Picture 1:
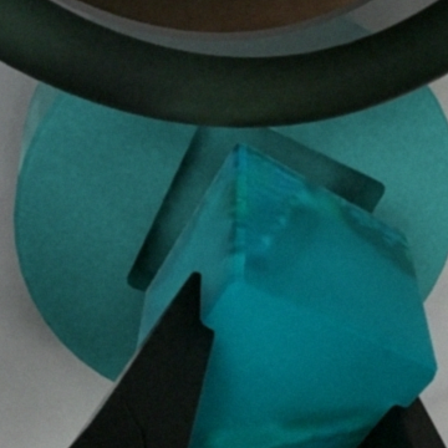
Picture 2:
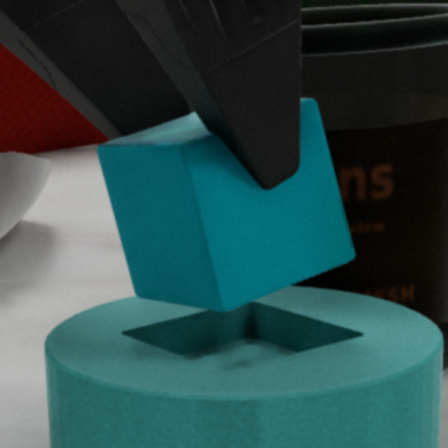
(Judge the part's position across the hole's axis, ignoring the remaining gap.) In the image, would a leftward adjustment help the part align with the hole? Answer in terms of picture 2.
Yes

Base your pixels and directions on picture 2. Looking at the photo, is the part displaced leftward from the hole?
No

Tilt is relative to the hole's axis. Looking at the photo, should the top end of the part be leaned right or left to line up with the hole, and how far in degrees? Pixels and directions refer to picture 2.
Right, 11°

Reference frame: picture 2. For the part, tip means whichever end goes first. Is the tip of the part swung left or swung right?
It's swung right.

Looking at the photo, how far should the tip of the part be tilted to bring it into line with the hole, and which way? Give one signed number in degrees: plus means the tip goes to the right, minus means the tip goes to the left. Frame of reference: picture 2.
-11°
